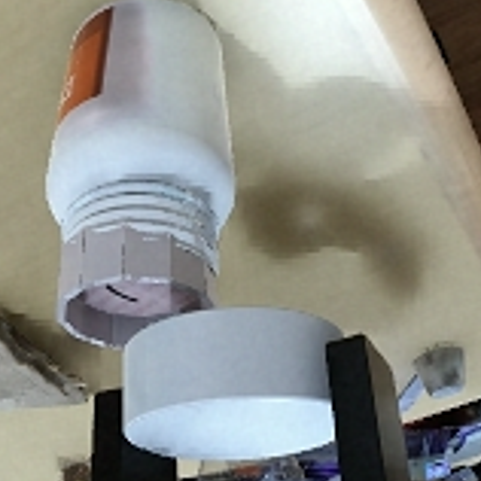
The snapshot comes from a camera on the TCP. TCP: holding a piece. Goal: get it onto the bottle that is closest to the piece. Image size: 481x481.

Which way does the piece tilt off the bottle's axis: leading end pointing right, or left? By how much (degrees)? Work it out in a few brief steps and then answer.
Leading end at x=235, y=355
10 mm back along its center line: x=238, y=402
If it were straight, that would be at x=240, y=402
The difference has a component of 1.2 px left
At about 5.2 px/mm, that's 1.2 / 5.2 = 0.2 mm
Its back end leans asin(0.2 / 10) = 1° that way, so its leading end points right
So: Right, 1°
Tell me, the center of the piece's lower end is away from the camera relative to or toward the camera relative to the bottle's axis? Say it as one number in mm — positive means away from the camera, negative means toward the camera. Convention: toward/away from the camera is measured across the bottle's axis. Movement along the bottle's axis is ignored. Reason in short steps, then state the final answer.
Leading end at x=235, y=355, bottle at x=136, y=318
Gap along the axis ≈ 16.9 mm
Pushed straight on, it lands at x=228, y=283
Its miss has a component of 32.0 px toward the camera
Scale that way ≈ 2.13 px/mm
Offset = 32.0 / 2.13 = 15.0 mm
So: -15.0
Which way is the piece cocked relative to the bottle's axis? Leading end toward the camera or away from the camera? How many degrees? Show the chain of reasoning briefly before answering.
Leading end at x=235, y=355
10 mm back along its center line: x=238, y=402
If it were straight, that would be at x=240, y=402
The difference has a component of 0.2 px away from the camera
At about 1.69 px/mm, that's 0.2 / 1.69 = 0.1 mm
Its back end leans asin(0.1 / 10) = 1° that way, so its leading end points toward the camera
So: Toward, 1°
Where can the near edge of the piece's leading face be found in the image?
x=242, y=305
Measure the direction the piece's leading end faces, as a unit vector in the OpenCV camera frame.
[-0.10, -0.74, 0.66]
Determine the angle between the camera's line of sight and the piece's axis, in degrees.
68°
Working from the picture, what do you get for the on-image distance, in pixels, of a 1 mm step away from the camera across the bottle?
2.0
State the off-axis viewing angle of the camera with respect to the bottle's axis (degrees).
63°
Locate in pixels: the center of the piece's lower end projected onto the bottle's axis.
x=137, y=385
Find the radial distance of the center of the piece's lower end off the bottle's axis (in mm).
25.6 mm
